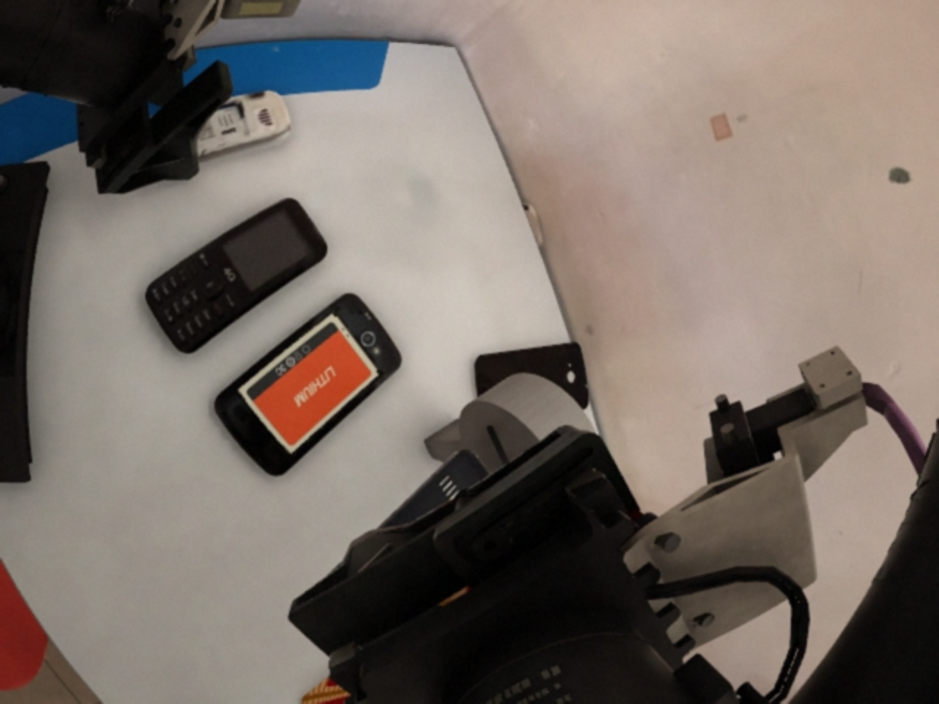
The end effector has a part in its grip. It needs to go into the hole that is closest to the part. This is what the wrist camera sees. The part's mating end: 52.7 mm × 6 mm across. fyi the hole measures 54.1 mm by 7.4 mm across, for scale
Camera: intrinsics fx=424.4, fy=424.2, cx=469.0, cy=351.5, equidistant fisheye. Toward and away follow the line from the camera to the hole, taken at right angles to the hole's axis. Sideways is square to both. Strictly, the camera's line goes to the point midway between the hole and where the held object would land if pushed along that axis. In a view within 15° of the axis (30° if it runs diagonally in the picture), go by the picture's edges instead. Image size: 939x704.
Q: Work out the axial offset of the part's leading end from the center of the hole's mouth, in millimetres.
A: 14.2

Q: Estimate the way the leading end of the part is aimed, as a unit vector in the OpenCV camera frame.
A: [0.59, -0.48, 0.65]

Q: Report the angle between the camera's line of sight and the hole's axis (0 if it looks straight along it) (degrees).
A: 62.2

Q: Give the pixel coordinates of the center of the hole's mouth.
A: [506, 464]

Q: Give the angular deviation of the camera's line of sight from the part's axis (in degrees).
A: 59.4

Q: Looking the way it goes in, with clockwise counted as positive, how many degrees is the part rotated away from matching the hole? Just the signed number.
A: -4.5

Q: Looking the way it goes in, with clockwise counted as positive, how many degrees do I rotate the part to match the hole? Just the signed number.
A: +4.5

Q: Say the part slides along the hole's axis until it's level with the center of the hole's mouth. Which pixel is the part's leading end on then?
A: [507, 463]

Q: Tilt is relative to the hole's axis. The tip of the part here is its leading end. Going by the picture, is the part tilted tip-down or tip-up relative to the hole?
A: tip-up

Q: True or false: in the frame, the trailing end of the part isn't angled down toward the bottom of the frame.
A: False

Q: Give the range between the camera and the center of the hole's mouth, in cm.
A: 24.9 cm

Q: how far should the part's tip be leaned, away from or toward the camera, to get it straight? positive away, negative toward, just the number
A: -6.1°

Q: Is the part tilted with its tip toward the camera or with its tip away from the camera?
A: It's tilted 6.1° with its tip away from the camera.
